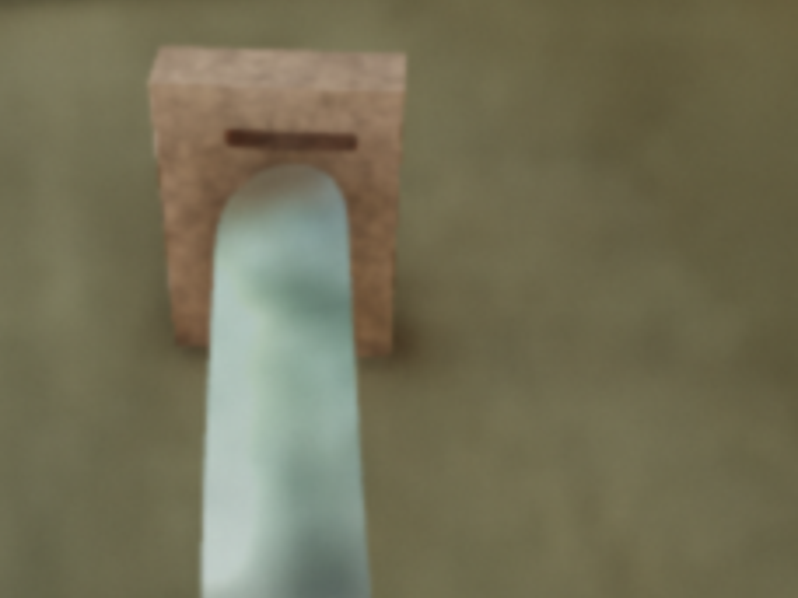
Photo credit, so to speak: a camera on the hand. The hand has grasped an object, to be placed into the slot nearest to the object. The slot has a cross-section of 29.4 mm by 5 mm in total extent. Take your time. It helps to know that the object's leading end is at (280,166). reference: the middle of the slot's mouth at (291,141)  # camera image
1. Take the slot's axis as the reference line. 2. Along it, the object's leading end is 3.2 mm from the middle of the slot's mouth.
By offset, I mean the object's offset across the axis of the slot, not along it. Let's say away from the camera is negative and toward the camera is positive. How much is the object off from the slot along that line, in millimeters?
-4.9 mm
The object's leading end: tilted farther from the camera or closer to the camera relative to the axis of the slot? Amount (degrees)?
closer, 7°
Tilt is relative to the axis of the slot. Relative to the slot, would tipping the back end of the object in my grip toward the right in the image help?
No
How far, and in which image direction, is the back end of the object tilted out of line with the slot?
7° to the right
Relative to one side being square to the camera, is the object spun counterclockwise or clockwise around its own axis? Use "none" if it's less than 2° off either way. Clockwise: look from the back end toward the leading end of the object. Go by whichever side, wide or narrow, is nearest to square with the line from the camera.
counterclockwise
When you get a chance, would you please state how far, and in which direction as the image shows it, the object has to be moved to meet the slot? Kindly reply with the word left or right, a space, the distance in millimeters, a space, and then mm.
right 1.4 mm
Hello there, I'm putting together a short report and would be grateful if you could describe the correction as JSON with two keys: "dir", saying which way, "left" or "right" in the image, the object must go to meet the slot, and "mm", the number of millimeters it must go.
{"dir": "right", "mm": 1.4}
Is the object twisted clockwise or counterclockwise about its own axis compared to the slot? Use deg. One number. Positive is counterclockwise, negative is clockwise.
14
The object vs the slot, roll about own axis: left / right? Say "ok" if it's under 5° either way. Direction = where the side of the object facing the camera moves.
left
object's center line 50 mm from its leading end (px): (282,344)
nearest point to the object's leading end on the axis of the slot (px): (289,149)
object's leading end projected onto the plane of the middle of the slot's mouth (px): (281,158)
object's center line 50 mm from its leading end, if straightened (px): (253,320)
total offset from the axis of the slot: 5.1 mm
